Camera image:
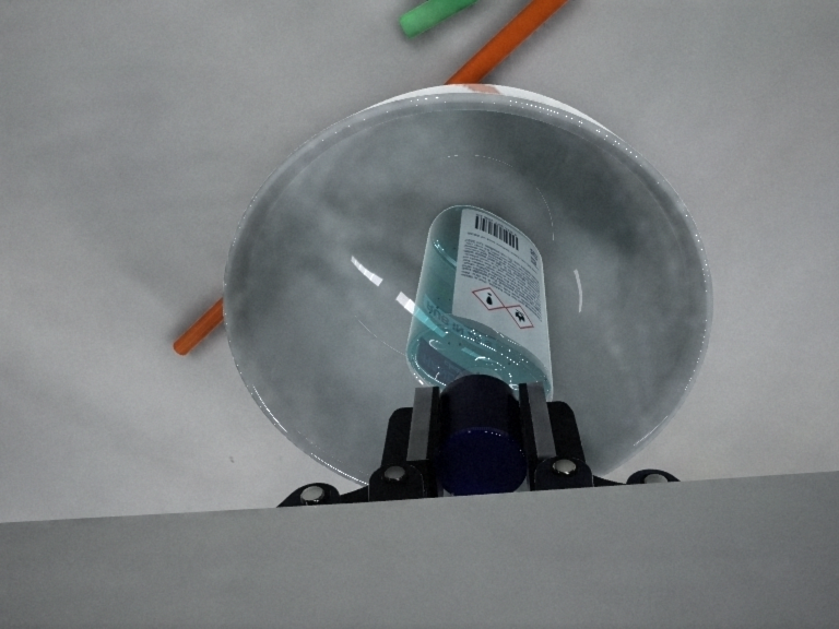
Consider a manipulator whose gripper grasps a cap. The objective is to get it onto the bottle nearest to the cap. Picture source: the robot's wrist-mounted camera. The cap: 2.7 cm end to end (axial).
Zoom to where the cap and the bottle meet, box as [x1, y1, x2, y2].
[350, 300, 580, 530]
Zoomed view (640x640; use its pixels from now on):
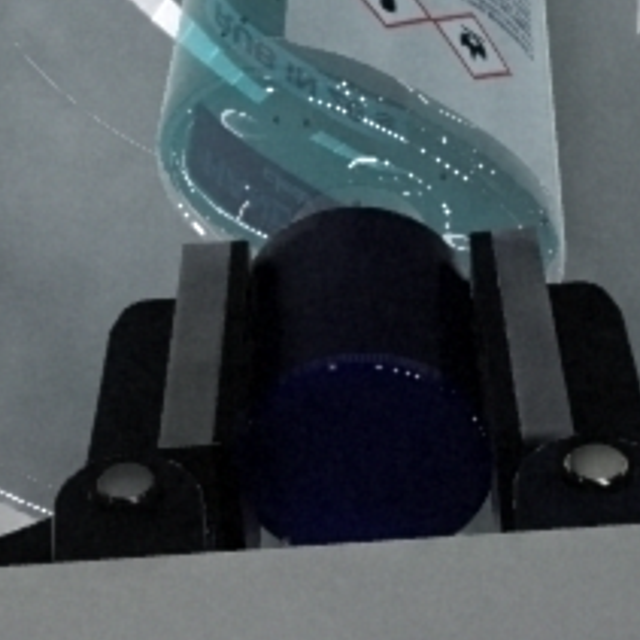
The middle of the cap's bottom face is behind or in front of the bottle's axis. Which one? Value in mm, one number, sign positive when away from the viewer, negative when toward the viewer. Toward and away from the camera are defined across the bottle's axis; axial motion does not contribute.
-1.8
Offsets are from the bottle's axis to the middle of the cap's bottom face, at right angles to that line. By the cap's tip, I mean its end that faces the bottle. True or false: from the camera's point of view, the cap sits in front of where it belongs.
True
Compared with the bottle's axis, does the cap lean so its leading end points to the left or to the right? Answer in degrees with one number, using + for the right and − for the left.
-3
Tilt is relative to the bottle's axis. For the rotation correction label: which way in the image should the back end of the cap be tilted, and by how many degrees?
Left, 3°
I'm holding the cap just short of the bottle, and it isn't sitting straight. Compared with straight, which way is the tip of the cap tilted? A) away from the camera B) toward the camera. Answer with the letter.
A
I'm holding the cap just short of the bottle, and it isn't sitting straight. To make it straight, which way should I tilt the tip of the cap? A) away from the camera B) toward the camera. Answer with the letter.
B
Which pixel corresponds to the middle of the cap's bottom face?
(356, 301)
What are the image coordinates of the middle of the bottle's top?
(361, 241)
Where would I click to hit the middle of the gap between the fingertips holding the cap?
(358, 323)
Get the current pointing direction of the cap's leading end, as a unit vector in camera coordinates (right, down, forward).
[0.04, -0.47, 0.88]
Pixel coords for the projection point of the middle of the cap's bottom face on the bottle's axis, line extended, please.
(358, 314)
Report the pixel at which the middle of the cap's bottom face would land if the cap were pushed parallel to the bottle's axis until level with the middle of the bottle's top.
(359, 228)
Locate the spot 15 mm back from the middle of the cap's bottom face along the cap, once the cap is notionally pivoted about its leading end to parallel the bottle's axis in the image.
(351, 403)
